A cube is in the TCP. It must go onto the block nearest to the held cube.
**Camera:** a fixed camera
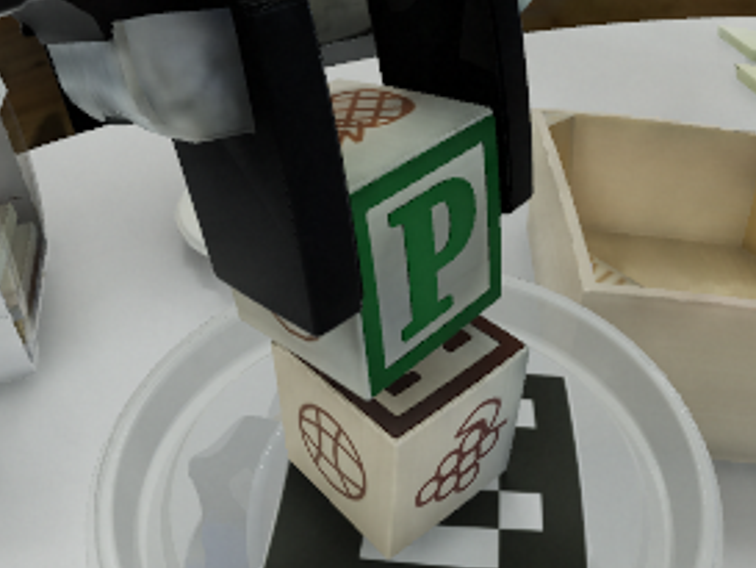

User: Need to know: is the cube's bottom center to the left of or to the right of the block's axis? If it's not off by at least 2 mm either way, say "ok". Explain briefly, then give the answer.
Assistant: Bottom at (369, 308), block at (400, 339)
Gap along the axis ≈ 4.7 mm
Pushed straight on, it lands at (370, 332)
Its miss has a component of 29.6 px left
Scale that way ≈ 6.38 px/mm
Offset = 29.6 / 6.38 = 4.6 mm
=> left
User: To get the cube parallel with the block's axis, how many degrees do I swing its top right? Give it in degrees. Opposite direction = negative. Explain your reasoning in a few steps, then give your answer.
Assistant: Bottom at (369, 308)
20 mm back along its center line: (350, 188)
If it were straight, that would be at (360, 189)
The difference has a component of 10.2 px left
At about 7.34 px/mm, that's 10.2 / 7.34 = 1.4 mm
Its top leans asin(1.4 / 20) = 4° that way, so its bottom points right
=> 4
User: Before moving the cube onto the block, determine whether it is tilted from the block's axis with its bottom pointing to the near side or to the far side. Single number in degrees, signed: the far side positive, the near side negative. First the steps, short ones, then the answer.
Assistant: Bottom at (369, 308)
20 mm back along its center line: (350, 188)
If it were straight, that would be at (360, 189)
The difference has a component of 1.6 px to the far side
At about 3.46 px/mm, that's 1.6 / 3.46 = 0.5 mm
Its top leans asin(0.5 / 20) = 1° that way, so its bottom points to the near side
=> -1
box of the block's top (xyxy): [266, 262, 533, 445]
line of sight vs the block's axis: 50°
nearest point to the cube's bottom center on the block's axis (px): (399, 315)
